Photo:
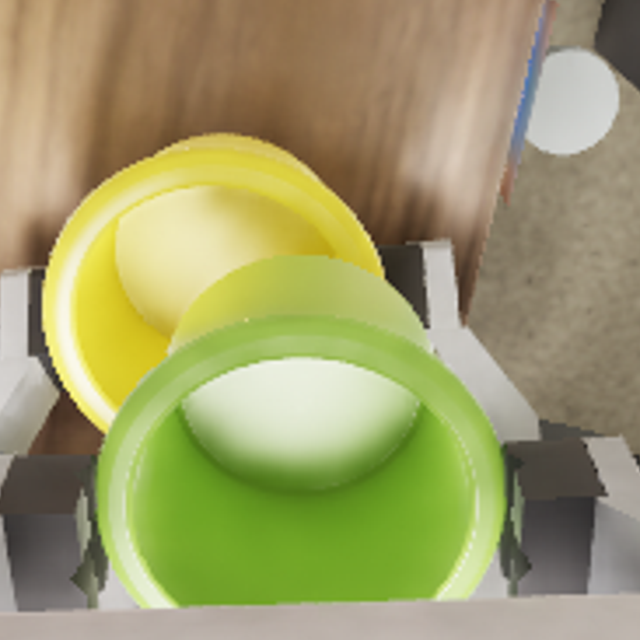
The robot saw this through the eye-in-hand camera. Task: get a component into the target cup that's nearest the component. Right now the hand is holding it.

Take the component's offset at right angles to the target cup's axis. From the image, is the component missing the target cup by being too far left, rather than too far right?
No
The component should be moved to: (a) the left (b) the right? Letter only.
a
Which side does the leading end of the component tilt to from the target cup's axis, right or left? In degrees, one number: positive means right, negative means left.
0
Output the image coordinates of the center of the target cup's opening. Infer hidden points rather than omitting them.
(216, 324)
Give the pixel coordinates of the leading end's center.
(300, 380)
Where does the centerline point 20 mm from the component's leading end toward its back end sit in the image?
(301, 445)
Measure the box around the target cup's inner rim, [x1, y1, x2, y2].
[73, 187, 356, 449]
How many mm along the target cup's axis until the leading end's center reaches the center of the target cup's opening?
17.9 mm
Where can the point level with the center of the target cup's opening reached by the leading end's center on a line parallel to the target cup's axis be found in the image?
(299, 334)
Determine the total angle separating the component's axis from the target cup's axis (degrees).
1 deg
